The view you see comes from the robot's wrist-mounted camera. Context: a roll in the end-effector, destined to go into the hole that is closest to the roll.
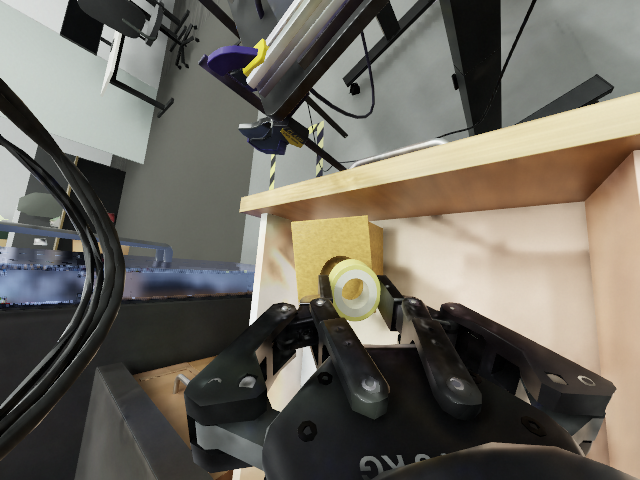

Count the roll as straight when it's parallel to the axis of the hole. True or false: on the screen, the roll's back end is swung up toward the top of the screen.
False

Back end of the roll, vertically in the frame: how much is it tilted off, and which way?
8°, down

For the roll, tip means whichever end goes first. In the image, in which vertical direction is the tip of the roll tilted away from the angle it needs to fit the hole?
Up

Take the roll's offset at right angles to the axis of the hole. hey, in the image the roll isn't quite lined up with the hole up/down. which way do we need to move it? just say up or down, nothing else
down

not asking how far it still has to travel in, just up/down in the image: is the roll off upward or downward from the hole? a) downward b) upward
b

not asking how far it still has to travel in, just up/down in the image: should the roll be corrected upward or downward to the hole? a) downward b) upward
a

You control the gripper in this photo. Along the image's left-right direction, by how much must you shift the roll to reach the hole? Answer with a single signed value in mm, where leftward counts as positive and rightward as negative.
+2.4 mm

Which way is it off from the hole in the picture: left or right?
Right

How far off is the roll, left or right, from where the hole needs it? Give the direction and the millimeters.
2.4 mm right
